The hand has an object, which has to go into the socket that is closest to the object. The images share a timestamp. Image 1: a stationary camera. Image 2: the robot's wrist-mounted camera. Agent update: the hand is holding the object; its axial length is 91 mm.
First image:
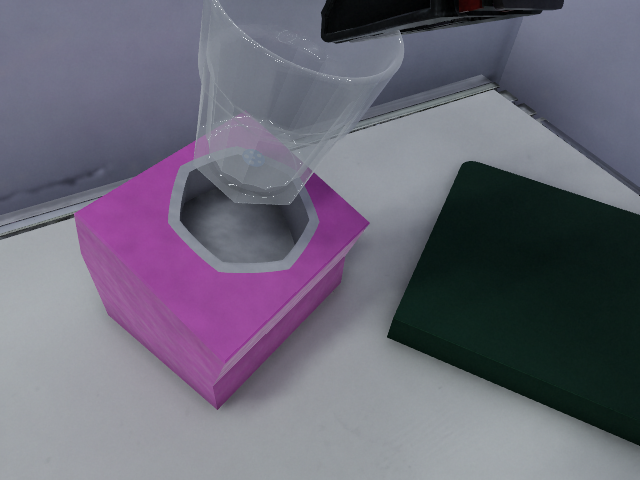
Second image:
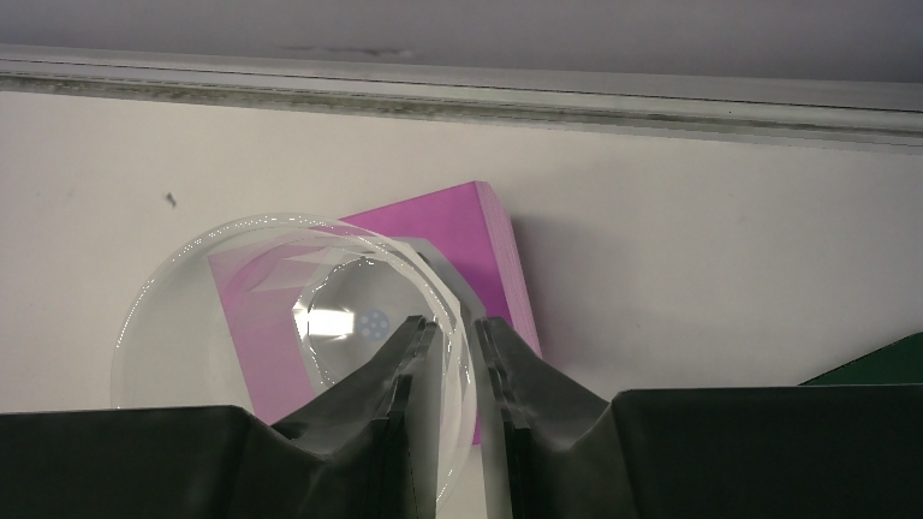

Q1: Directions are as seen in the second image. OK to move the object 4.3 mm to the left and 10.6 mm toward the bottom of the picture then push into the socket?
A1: No. Tilt the object's tail end 6 deg to the left and 2 deg toward the bottom of the picture, pivoting on its leading end. Then make that move, and slide it straight in.
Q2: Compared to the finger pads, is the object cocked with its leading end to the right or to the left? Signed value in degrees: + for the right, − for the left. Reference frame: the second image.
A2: 4
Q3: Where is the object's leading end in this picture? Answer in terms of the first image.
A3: (252, 159)
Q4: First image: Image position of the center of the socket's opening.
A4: (245, 207)
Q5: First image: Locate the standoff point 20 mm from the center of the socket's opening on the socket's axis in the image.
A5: (252, 187)
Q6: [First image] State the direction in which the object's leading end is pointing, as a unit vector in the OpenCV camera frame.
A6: [-0.36, 0.55, 0.76]
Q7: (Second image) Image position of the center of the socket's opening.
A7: (386, 332)
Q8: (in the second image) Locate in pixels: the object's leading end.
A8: (374, 324)
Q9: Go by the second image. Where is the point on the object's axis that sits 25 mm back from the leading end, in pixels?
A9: (358, 338)
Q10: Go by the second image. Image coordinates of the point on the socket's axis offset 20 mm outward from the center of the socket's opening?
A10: (372, 344)
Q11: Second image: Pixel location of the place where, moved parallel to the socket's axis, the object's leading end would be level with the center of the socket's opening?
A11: (396, 308)
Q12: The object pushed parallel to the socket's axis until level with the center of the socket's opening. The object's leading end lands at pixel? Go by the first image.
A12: (242, 190)
